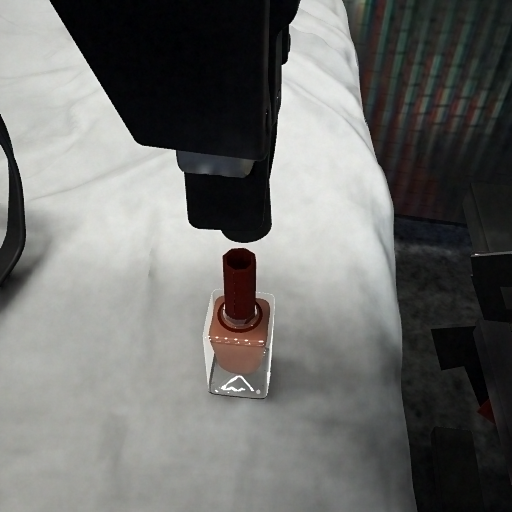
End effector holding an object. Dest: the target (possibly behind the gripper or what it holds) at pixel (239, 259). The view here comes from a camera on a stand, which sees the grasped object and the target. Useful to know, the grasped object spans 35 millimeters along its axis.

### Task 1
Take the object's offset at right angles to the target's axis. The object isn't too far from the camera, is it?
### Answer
No, it isn't.
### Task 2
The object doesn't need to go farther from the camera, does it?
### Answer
Yes, it does.
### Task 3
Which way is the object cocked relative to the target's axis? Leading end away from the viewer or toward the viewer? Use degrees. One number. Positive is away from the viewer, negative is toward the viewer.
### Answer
-0.9
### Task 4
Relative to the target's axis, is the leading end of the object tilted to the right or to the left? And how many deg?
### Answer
right, 4.5°
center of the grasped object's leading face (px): (246, 225)
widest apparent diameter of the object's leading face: 51 px
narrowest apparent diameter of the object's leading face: 34 px
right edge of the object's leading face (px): (271, 224)
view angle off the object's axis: 47.7°
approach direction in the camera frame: [-0.02, 0.69, 0.73]
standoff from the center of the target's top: 19.3 mm
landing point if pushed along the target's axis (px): (246, 265)
